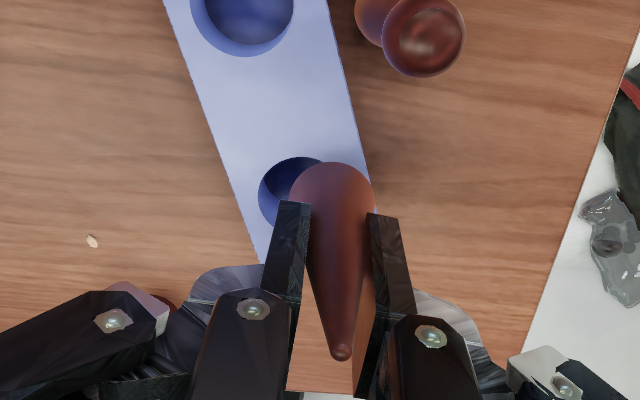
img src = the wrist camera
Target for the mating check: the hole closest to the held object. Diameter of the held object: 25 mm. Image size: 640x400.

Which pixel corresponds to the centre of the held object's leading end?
[331, 204]

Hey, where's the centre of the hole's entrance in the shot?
[301, 198]

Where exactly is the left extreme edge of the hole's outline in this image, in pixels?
[257, 200]

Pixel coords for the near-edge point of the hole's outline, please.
[298, 156]

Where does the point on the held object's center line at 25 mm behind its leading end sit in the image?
[333, 234]

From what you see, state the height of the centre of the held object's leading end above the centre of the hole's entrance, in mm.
8.4

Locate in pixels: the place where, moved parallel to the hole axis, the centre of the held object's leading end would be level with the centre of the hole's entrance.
[330, 192]

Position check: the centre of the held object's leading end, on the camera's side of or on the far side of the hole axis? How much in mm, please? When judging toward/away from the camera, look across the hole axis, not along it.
1.4 mm to the camera's side

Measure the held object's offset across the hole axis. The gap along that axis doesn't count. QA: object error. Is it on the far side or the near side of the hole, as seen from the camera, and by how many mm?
Near side, 1.4 mm

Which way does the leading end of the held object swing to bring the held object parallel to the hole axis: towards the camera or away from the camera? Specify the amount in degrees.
9° towards

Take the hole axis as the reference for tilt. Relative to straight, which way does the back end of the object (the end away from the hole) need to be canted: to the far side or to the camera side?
Far side

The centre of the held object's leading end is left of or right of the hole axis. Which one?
Right

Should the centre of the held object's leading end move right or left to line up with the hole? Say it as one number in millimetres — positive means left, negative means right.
8.7

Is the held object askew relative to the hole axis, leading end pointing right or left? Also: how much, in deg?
1° right

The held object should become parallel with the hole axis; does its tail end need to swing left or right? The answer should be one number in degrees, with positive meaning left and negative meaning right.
-1
